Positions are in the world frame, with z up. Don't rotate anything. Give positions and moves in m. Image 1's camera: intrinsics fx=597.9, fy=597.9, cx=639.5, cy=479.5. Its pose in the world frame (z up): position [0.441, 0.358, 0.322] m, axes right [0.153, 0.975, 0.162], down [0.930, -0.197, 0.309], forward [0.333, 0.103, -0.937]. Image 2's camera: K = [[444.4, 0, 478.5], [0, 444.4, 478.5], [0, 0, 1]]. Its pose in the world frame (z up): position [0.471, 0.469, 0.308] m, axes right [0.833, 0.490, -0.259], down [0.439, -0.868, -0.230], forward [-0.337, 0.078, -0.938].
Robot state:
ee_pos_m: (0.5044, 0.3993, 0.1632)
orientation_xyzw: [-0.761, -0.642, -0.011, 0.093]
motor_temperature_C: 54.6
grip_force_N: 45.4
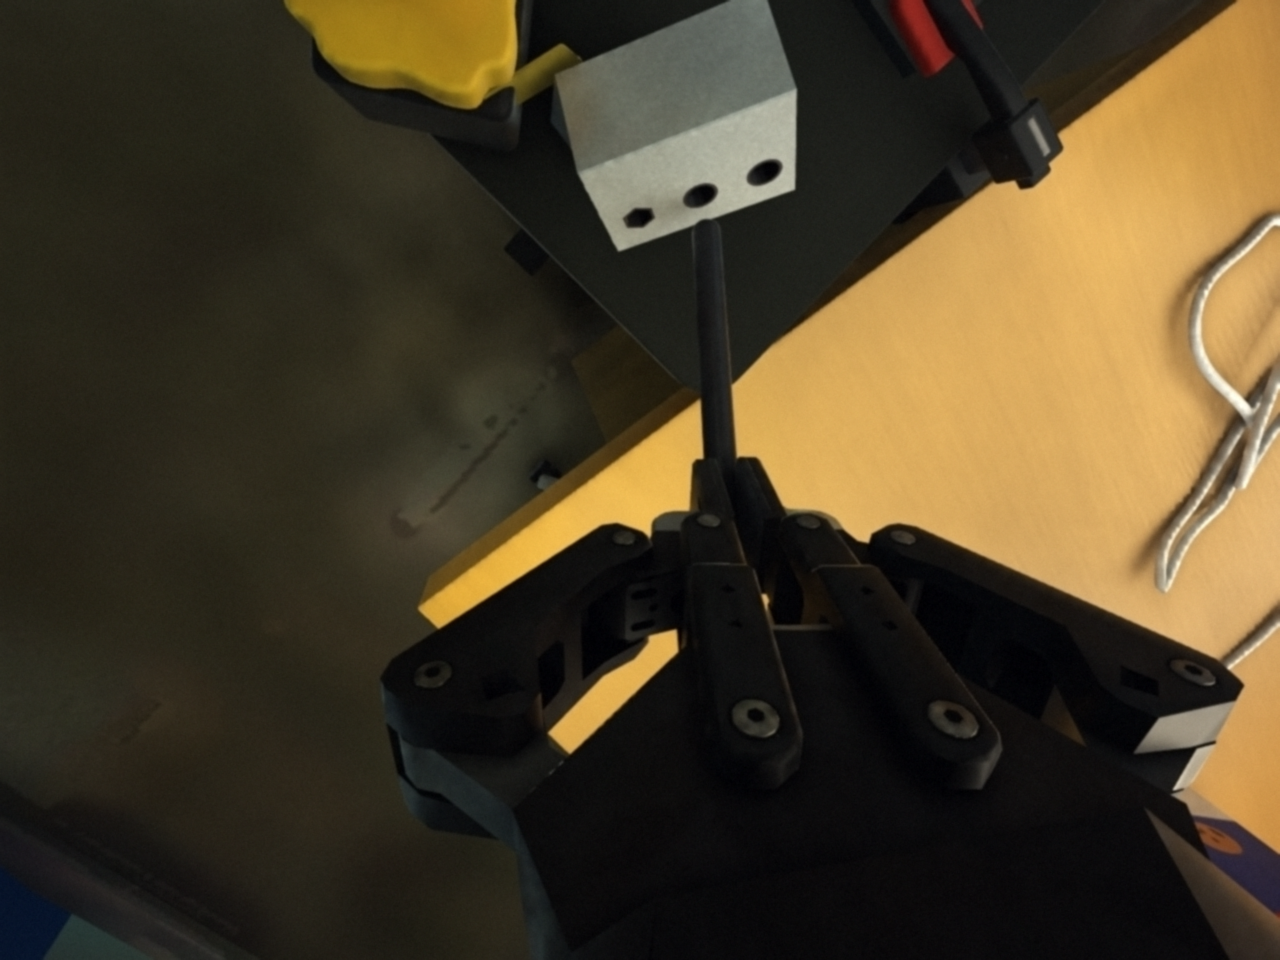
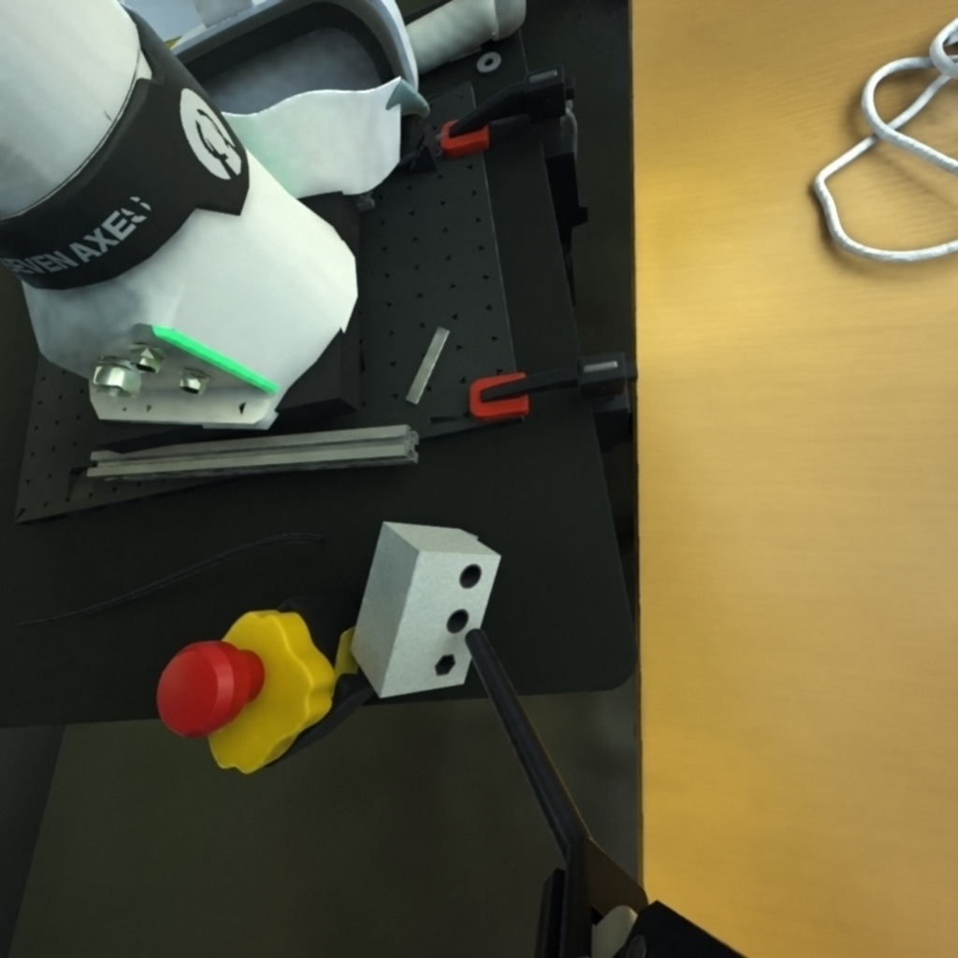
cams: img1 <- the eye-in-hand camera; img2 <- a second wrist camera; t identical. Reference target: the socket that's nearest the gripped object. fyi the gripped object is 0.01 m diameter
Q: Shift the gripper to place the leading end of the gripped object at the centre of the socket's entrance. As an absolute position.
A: (0.4942, 0.3996, 0.1596)
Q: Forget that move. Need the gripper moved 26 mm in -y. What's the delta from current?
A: (0.0000, -0.0260, 0.0000)
